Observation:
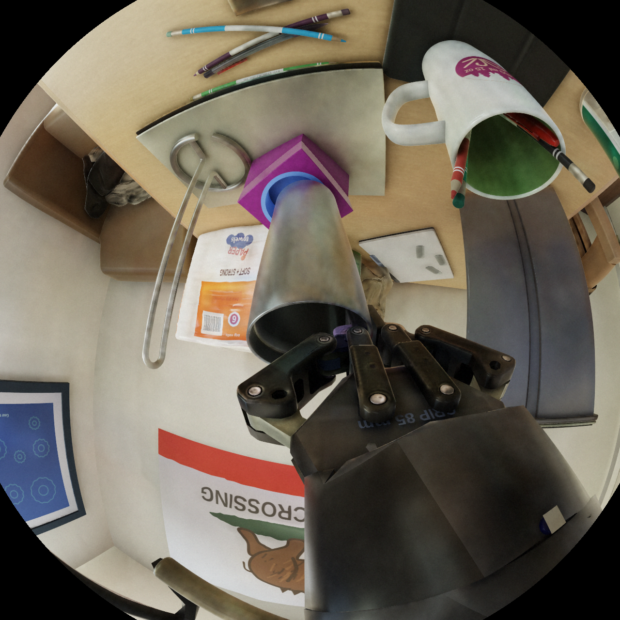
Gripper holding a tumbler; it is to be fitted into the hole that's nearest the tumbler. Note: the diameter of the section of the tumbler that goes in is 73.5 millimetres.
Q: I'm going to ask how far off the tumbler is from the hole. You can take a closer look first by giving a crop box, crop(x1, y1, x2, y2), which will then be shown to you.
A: crop(180, 150, 430, 400)
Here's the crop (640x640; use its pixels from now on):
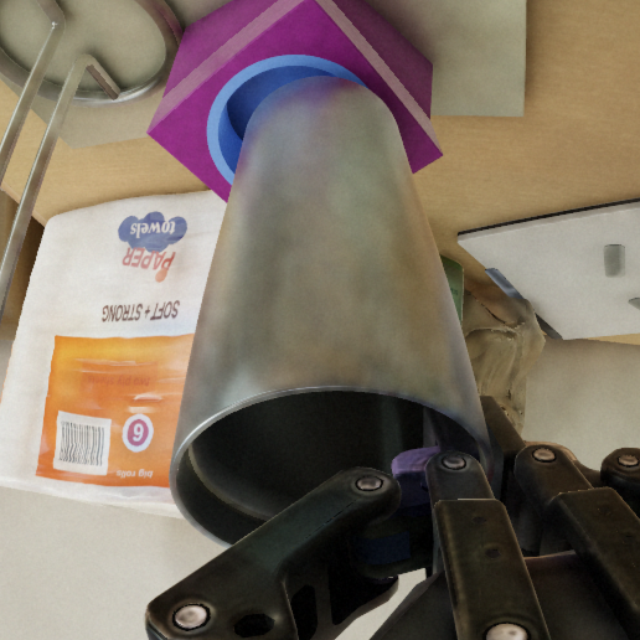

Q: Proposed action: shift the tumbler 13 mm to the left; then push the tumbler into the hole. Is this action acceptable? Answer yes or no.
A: No. Tilt the tumbler's rear end 2 degrees away from the viewer, pivoting on its leading end. Then make that move, and push it straight in.
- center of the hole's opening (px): (294, 136)
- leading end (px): (322, 146)
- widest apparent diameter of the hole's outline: 154 px
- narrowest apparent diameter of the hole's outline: 133 px
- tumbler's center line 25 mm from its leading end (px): (322, 170)
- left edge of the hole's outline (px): (218, 138)
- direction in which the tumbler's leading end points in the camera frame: [-0.03, -0.76, 0.65]
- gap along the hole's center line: 11 mm
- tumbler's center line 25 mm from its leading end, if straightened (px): (323, 172)
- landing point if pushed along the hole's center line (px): (321, 135)
